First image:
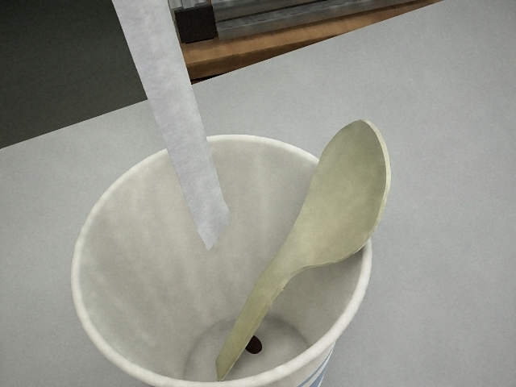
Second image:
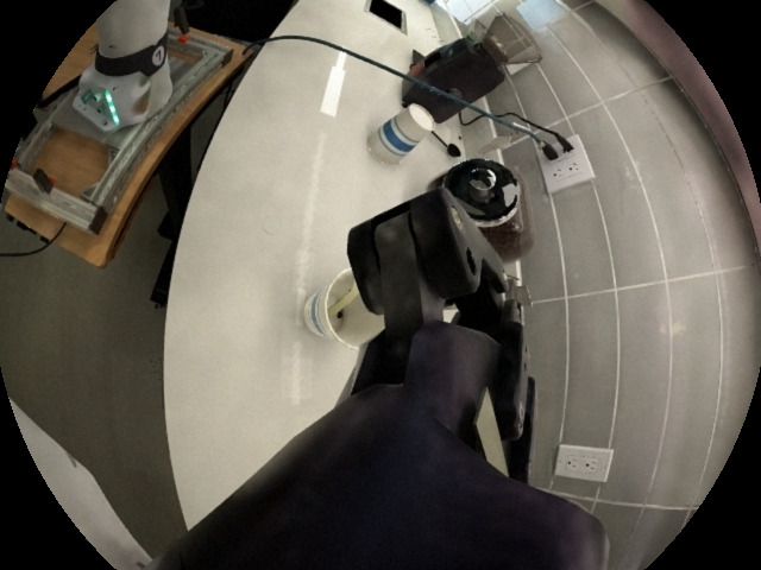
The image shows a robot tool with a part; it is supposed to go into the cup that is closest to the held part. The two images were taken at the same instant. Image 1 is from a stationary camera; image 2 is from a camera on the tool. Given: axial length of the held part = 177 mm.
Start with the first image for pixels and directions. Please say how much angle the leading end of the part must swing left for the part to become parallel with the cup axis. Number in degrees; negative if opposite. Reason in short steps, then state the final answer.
Leading end at (219, 235)
50 mm back along its center line: (180, 112)
If it were straight, that would be at (191, 108)
The difference has a component of 12.2 px left
At about 4.47 px/mm, that's 12.2 / 4.47 = 2.7 mm
Its back end leans asin(2.7 / 50) = 3° that way, so its leading end points right
So: 3
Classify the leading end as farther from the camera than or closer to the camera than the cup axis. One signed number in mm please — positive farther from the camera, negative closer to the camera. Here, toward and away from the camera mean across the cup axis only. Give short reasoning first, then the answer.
The first image: leading end at (219, 235), cup at (218, 241)
The second image: leading end at (363, 306), cup at (363, 307)
Let g be the gap along the axis, d the offset away from the first image's camera, and s the offset to the right in the first image
s ≈ 0.6 mm
In the first image it looks 1.7 mm out along the axis: 0.57 g + 0.82 d = 1.7
In the second image it looks -0.1 mm out along the axis: 0.52 g - 0.78 d + 0.34 s = -0.1
Solving: g = 1.2 mm, d = 1.2 mm
So: 1.2
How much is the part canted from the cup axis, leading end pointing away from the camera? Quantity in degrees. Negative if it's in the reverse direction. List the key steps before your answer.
Leading end at (219, 235)
50 mm back along its center line: (180, 112)
If it were straight, that would be at (191, 108)
The difference has a component of 1.3 px closer to the camera
At about 2.97 px/mm, that's 1.3 / 2.97 = 0.4 mm
Its back end leans asin(0.4 / 50) = 0° that way
So: 0
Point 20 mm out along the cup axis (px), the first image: (209, 199)
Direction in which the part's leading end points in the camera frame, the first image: [0.12, 0.61, 0.78]
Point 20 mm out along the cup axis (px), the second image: (374, 306)
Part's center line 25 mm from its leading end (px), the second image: (377, 306)
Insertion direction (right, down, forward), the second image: [-0.56, 0.15, 0.81]
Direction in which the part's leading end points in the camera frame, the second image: [-0.56, 0.10, 0.82]
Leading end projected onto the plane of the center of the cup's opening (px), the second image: (363, 307)
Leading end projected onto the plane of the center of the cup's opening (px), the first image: (220, 237)
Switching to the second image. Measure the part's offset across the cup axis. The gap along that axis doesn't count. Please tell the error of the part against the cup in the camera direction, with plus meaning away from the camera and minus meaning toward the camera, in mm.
-0.8 mm
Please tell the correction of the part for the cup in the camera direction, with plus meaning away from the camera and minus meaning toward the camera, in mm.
+0.8 mm
